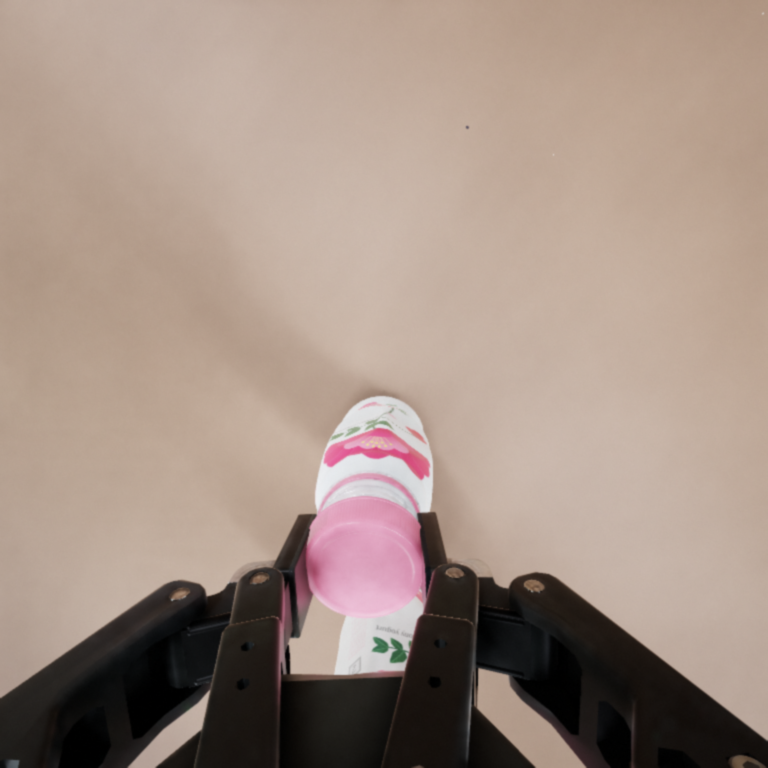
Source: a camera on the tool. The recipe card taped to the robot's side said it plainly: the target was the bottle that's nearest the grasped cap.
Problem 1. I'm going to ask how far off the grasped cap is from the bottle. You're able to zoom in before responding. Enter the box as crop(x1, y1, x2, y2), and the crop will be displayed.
crop(220, 420, 440, 640)
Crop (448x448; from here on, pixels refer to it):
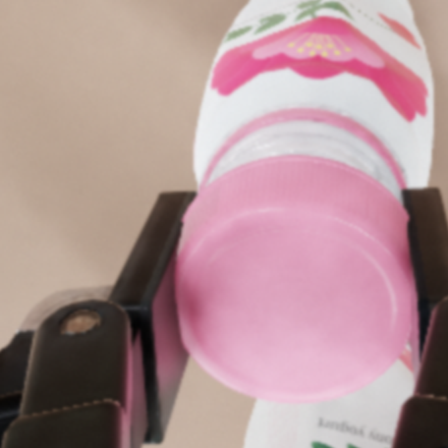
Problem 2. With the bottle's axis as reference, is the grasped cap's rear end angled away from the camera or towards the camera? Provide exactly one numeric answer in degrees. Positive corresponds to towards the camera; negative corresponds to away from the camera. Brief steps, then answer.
If it were straight, the grasped cap would be seen about 25° from end-on
It's seen about 40° from end-on
Its rear end leans 40 - 25 = 15° away from the camera, so its leading end points towards the camera
Answer: -15
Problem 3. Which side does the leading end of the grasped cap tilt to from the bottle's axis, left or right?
Left
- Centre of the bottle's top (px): [298, 245]
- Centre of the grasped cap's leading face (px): [297, 259]
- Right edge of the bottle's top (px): [398, 260]
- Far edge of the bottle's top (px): [284, 341]
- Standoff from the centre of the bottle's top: 5.4 mm
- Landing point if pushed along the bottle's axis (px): [299, 245]
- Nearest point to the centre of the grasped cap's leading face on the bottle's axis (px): [296, 259]
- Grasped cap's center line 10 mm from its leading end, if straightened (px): [293, 288]
